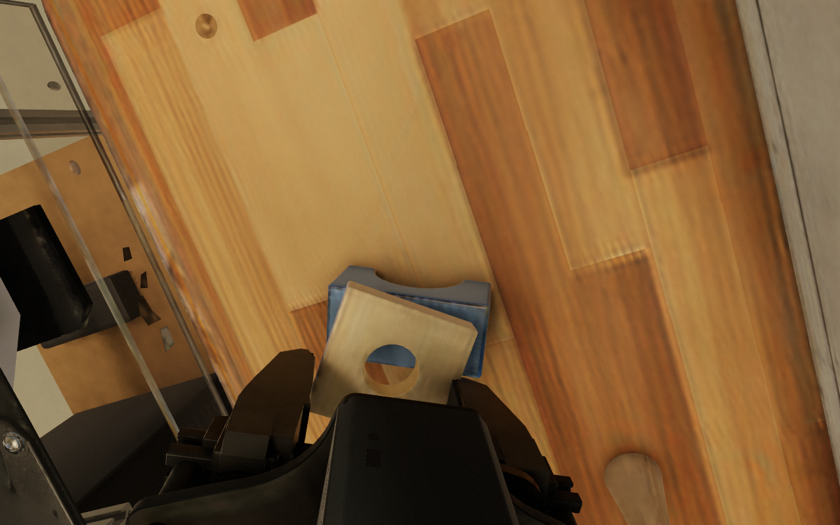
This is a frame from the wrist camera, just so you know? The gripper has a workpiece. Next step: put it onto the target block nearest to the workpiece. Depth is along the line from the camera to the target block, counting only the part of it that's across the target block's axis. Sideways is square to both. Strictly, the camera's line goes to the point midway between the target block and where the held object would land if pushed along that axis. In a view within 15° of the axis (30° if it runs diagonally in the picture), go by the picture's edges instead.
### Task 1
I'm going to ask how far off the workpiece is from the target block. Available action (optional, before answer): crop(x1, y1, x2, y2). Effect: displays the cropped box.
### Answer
crop(270, 160, 580, 470)
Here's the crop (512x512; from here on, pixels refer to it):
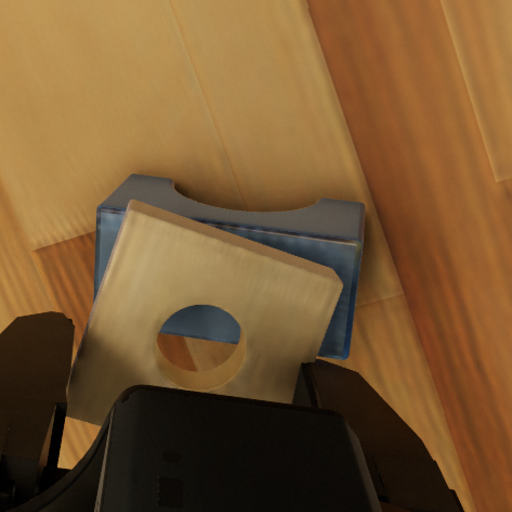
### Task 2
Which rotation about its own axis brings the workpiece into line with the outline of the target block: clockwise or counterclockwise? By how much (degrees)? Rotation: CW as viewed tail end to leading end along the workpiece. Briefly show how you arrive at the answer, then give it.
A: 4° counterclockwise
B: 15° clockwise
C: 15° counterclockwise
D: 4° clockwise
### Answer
Across its leading end, its midline runs from (96,296) to (300,360)
Matched to the target block, that would run from (90,323) to (306,334)
So it's rolled about 15° clockwise
=> C
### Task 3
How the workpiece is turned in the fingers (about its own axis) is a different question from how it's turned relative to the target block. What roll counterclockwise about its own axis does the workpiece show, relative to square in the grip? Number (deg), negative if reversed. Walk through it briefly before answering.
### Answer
Across its leading end, its midline runs from (96,296) to (300,360)
Square in the fingers, that would run from (91,313) to (305,344)
So it's rolled about 9° clockwise
=> -9
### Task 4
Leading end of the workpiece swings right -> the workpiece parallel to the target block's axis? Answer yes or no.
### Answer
Yes
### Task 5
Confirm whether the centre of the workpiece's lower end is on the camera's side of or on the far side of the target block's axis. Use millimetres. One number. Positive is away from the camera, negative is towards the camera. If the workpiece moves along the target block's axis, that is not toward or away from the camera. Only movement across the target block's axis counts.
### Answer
+0.4
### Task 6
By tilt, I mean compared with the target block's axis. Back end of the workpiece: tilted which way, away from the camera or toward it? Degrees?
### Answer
Toward the camera, 11°
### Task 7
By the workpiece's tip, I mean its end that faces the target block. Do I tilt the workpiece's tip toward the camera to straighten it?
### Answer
Yes.
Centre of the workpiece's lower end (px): (200,329)
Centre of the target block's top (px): (222,284)
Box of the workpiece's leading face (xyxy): [62, 197, 336, 452]
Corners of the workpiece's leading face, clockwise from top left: (130,197), (336,266), (265,452), (62,392)
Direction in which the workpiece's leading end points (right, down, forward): [-0.10, -0.16, 0.98]
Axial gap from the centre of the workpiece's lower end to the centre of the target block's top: 22.8 mm
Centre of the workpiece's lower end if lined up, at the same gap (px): (201,327)
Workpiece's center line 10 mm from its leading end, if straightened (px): (189,351)
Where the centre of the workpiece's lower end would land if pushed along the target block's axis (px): (220,285)
